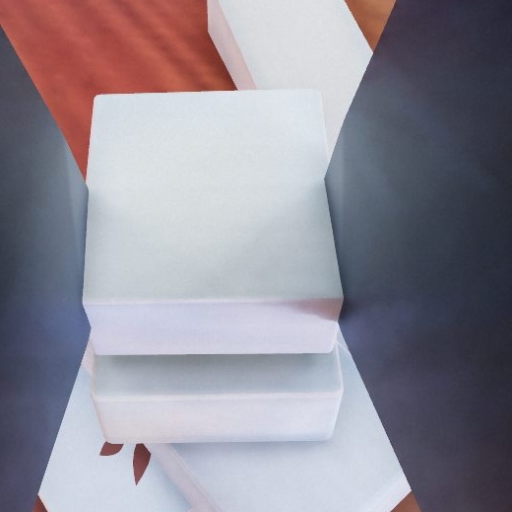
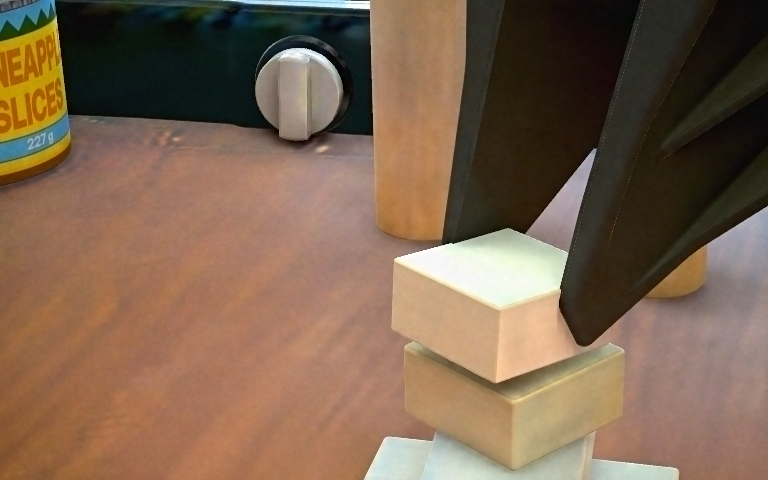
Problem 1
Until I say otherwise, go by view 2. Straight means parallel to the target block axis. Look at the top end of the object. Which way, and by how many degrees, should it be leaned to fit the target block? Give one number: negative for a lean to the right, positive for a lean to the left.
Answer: +3°
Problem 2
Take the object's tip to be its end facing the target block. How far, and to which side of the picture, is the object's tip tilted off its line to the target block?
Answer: 3° to the left
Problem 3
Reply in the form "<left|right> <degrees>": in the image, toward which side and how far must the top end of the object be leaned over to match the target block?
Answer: left 3
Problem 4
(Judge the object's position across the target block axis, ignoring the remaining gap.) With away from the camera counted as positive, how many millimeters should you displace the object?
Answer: 3 mm
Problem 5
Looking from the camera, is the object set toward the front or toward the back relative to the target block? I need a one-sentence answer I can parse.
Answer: It is set toward the front.
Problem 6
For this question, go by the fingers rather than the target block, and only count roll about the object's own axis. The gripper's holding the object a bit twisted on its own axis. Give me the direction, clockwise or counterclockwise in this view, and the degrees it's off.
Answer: Clockwise, 2°
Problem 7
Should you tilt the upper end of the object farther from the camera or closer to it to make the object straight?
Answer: closer
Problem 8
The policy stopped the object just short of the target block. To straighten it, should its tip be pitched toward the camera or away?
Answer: Its tip should be pitched away from the camera.
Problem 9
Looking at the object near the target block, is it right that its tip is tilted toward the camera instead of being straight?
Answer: Yes
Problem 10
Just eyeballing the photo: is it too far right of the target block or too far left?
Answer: It's too far left.
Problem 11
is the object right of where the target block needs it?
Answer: no
